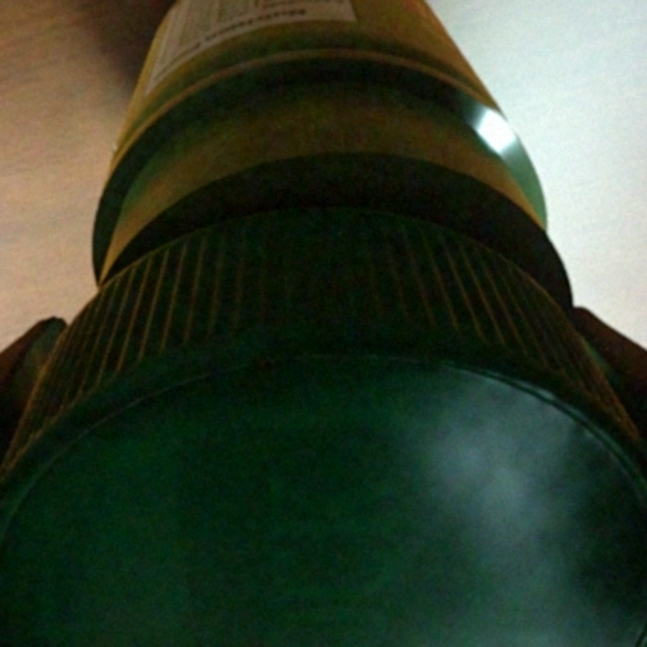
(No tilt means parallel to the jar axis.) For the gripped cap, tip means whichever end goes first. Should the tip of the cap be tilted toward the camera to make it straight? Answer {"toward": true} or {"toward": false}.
{"toward": true}
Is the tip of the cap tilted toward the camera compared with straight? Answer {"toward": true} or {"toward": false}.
{"toward": false}
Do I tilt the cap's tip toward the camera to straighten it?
Yes.
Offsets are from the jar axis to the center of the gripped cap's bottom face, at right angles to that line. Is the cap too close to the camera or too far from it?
Too far
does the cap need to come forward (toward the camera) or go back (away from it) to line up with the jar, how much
forward, 7.8 mm
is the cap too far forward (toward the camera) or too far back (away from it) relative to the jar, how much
too far back, 7.8 mm
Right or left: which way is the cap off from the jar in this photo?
It's off to the left.
